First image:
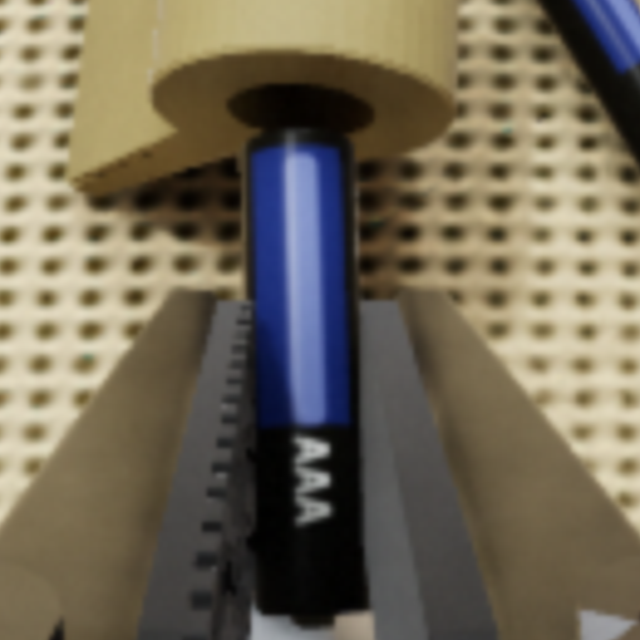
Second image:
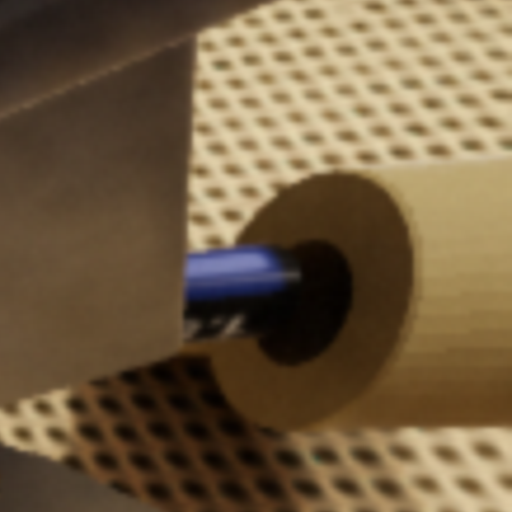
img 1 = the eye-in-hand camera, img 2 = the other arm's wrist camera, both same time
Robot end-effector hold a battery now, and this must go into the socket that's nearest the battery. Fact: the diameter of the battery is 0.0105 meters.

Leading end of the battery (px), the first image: (297, 143)
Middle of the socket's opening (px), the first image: (301, 111)
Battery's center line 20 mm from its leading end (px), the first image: (303, 354)
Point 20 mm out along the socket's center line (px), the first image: (285, 315)
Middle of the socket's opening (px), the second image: (299, 303)
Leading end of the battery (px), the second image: (267, 289)
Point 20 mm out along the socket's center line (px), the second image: (82, 314)
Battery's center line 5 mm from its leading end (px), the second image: (213, 295)
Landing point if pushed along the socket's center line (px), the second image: (314, 287)
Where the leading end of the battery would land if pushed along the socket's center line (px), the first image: (300, 102)
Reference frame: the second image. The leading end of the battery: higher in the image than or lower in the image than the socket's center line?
Higher
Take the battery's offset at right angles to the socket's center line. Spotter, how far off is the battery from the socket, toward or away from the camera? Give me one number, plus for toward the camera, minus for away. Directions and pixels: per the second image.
+1.7 mm
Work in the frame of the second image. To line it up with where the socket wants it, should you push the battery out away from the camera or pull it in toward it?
Push out
